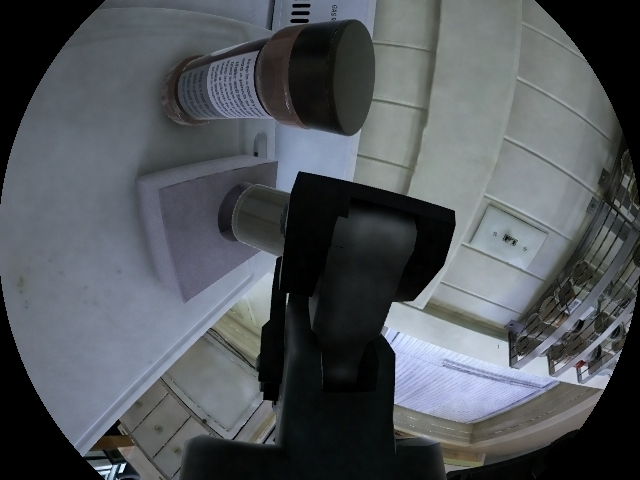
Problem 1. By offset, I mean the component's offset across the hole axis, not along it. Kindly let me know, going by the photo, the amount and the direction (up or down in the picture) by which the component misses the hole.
Up, 2.0 mm
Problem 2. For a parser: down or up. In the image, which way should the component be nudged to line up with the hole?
down
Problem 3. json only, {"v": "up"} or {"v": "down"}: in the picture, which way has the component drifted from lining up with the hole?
{"v": "up"}
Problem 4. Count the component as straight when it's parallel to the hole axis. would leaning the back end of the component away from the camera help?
no
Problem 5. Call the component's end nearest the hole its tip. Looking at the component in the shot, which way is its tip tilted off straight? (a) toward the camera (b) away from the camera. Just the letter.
a
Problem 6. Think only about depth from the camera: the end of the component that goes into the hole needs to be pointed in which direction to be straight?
Away from the camera
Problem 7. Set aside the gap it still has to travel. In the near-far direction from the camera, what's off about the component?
It's too far from the camera.
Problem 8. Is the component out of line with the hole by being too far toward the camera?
No
